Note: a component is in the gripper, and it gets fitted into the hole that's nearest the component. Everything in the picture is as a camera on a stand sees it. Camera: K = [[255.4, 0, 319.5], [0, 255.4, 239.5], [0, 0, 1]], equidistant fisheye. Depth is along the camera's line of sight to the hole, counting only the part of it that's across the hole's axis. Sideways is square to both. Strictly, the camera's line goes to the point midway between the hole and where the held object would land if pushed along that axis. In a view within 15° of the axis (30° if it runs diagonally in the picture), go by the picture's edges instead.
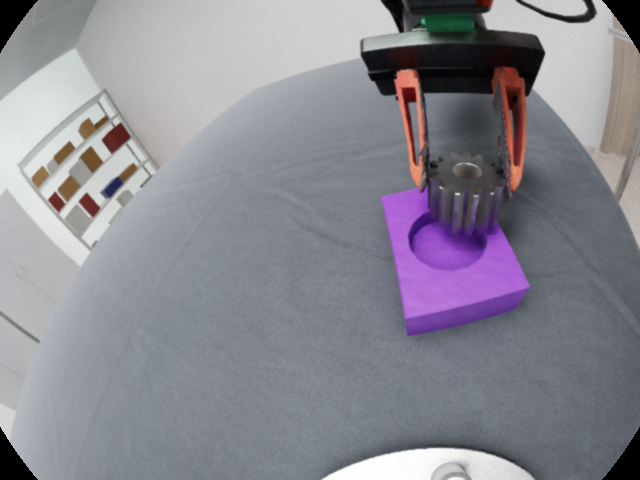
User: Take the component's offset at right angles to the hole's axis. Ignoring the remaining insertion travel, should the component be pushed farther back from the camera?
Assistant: No.

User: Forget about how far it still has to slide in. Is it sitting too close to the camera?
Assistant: No

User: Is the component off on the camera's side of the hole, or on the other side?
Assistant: the other side

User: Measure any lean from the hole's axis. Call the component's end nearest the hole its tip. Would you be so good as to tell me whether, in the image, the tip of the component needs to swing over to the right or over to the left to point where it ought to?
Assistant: It needs to swing 2° over to the right.

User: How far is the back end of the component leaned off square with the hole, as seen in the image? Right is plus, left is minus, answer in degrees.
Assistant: 2°

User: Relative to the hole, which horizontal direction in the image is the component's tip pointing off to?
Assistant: Left

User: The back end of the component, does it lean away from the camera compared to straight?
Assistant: Yes

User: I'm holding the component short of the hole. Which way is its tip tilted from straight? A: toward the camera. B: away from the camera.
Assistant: A

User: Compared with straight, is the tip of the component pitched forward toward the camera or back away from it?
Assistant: The tip is pitched forward toward the camera.

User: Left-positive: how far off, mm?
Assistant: -8.5 mm

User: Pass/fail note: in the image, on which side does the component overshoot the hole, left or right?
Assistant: Right

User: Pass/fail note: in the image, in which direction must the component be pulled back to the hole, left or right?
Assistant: Left
